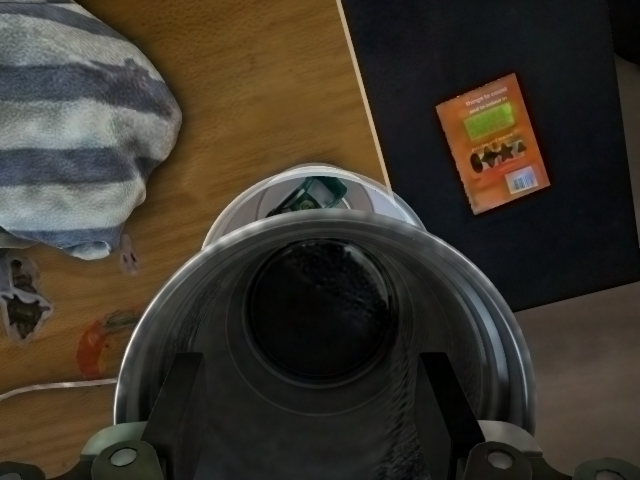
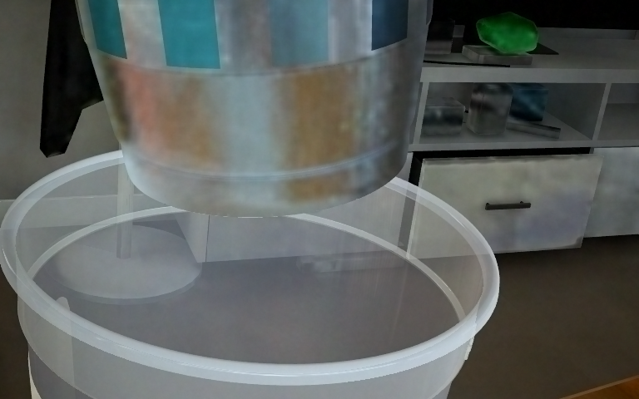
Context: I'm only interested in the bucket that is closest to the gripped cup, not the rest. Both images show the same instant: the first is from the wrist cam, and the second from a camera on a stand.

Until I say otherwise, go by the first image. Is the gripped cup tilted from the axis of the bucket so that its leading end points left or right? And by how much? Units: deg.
Left, 1°
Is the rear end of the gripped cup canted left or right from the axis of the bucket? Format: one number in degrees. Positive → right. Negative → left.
1
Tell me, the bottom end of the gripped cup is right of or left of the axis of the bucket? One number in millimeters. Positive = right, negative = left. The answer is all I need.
1
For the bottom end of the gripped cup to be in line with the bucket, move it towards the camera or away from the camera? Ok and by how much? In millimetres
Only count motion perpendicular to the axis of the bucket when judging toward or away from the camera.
Towards, 1 mm
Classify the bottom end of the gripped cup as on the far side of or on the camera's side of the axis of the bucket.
Far side
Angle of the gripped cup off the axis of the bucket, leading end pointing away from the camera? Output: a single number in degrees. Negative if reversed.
10
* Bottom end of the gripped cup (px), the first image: [319, 307]
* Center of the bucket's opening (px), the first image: [317, 290]
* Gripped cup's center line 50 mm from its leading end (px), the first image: [322, 335]
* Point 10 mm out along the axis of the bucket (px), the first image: [317, 297]
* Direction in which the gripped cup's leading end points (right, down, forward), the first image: [-0.02, -0.09, 1.00]
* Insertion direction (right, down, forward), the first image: [-0.01, -0.26, 0.97]
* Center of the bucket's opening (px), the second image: [255, 230]
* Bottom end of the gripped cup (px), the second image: [268, 157]
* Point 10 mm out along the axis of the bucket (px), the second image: [259, 191]
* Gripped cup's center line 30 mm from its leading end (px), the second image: [257, 29]
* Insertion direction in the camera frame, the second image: [-0.12, 0.91, 0.40]
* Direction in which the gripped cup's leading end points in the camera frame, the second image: [0.05, 0.90, 0.43]
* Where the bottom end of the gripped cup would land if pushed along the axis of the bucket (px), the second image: [261, 228]
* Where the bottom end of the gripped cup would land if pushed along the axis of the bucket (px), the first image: [318, 293]
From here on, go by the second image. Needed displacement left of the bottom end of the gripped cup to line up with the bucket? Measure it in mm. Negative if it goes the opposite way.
1
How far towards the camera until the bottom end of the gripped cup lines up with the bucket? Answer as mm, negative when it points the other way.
1
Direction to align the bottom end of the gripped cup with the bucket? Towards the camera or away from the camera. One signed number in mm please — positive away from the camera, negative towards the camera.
-1
